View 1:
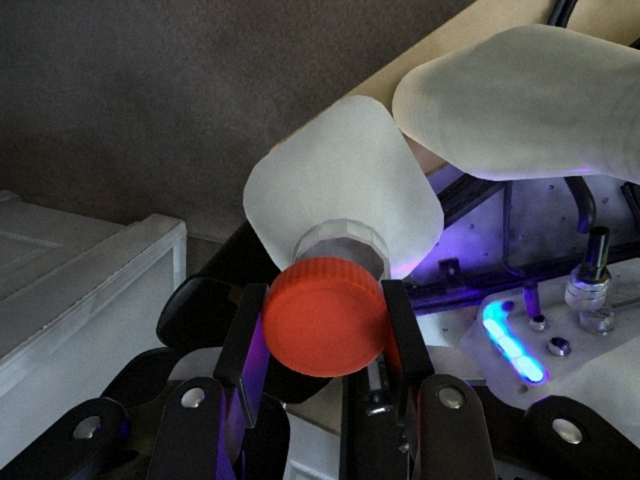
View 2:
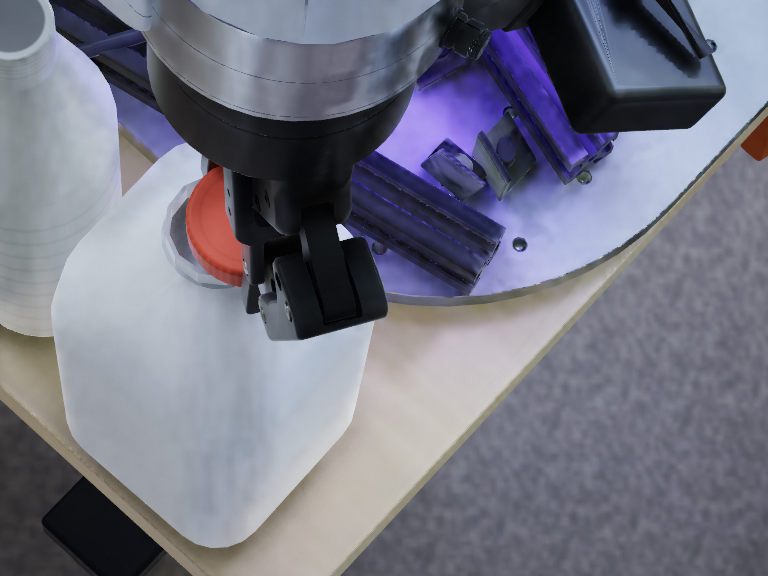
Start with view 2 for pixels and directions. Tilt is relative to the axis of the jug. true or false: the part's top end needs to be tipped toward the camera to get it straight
true
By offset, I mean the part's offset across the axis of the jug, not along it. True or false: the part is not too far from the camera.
True
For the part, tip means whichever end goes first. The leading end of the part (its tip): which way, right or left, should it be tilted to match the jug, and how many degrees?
Left, 2°
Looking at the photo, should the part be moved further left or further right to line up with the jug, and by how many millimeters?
Further left, 10 mm
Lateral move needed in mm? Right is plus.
-10 mm
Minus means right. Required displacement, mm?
10 mm
